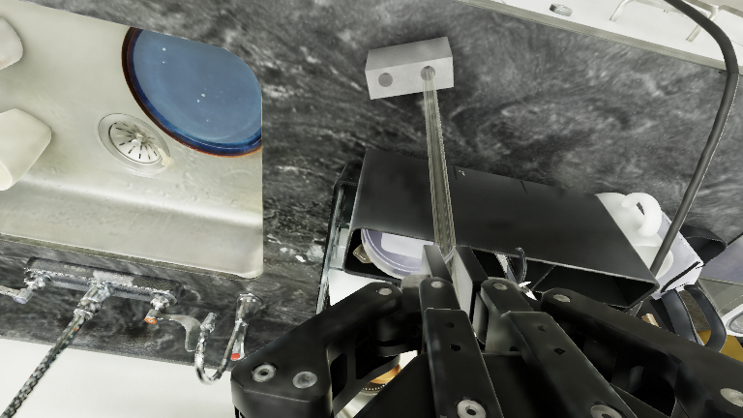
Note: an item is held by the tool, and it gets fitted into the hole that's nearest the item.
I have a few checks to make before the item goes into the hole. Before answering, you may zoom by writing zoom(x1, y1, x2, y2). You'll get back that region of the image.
zoom(390, 30, 490, 130)
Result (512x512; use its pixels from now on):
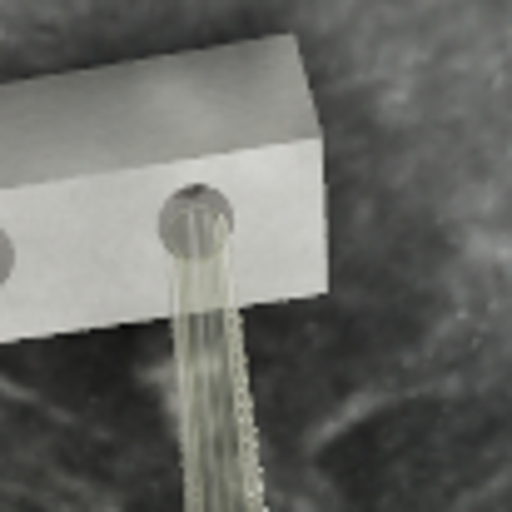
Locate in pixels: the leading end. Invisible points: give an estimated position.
[196, 234]
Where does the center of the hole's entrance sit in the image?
[195, 222]
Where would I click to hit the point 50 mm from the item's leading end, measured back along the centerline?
[215, 416]
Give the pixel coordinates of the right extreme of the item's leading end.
[228, 228]
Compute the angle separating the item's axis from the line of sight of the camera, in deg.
28°
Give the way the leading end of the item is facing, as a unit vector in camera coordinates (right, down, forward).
[0.06, -0.74, 0.67]
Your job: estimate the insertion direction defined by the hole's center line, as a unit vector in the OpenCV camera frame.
[0.06, -0.68, 0.73]
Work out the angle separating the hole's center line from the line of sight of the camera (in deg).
23°
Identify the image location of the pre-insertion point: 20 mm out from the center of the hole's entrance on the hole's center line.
[202, 275]
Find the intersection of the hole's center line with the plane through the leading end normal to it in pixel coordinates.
[200, 264]
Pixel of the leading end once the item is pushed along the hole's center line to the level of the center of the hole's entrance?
[191, 194]
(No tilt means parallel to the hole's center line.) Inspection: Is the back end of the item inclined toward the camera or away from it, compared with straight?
The back end is inclined 5° away from the camera.
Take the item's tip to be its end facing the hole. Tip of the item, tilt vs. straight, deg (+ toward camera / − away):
5°
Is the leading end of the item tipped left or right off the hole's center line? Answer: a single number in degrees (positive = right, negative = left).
1
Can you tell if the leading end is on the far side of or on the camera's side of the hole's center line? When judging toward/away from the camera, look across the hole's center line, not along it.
Camera's side
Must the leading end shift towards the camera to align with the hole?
No
